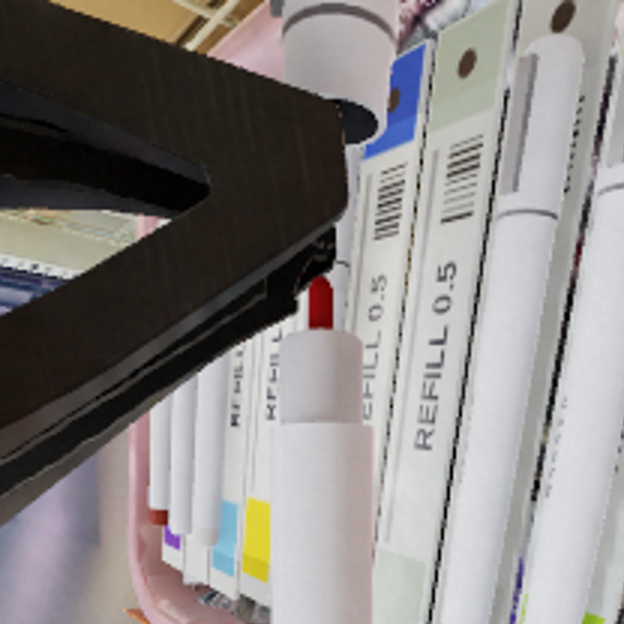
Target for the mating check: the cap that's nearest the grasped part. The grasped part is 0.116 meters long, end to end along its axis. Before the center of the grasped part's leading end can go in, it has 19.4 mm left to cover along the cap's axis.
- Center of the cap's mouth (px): (332, 123)
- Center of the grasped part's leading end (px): (320, 276)
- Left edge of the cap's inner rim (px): (286, 119)
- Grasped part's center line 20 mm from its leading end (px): (321, 445)
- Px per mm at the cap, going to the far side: 4.1
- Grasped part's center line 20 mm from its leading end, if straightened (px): (308, 445)
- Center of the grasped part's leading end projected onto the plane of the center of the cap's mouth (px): (334, 96)
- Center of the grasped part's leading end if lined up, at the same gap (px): (320, 289)
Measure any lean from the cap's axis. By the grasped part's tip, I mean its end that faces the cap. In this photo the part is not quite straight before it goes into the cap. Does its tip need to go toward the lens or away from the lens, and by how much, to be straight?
Toward the lens, 3°
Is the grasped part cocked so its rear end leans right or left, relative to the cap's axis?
Right
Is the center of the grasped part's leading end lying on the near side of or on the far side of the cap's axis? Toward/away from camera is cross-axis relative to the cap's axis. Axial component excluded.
Near side
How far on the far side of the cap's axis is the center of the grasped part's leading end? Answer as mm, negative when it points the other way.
-6.1
